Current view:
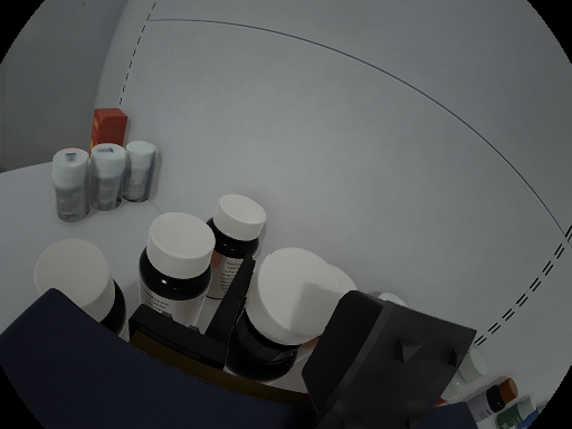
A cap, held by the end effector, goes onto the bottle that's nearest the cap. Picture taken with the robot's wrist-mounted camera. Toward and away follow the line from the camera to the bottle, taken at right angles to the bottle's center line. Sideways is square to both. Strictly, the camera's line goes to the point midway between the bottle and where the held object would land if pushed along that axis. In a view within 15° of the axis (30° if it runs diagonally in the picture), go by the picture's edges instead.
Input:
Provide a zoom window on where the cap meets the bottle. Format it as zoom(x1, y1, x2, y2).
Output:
zoom(190, 250, 340, 400)
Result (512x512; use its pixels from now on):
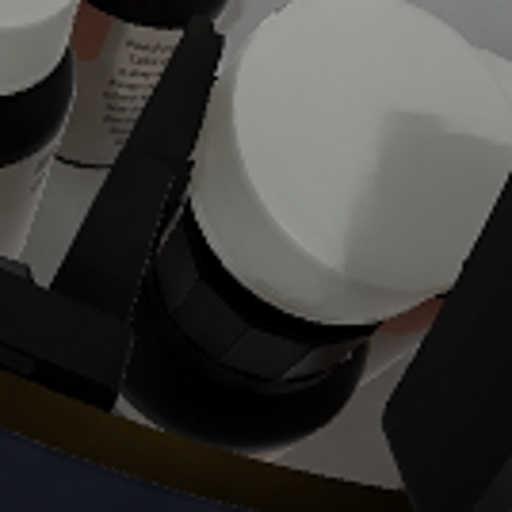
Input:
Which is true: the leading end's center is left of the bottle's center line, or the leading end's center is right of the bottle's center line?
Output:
Left
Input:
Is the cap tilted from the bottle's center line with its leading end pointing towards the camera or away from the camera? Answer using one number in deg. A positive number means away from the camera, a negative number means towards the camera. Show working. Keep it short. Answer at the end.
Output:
If it were straight, the cap would be seen about 46° from end-on
It's seen about 33° from end-on
Its tail end leans 46 - 33 = 13° towards the camera, so its leading end points away from the camera
=> 13
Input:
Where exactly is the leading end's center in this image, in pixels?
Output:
[334, 176]
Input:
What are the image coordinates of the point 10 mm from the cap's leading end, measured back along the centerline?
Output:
[363, 152]
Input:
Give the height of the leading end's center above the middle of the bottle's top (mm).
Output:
17.0
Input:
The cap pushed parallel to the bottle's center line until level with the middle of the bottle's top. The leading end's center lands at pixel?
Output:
[290, 230]
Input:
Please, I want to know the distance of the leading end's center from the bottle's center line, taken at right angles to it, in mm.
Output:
2.0
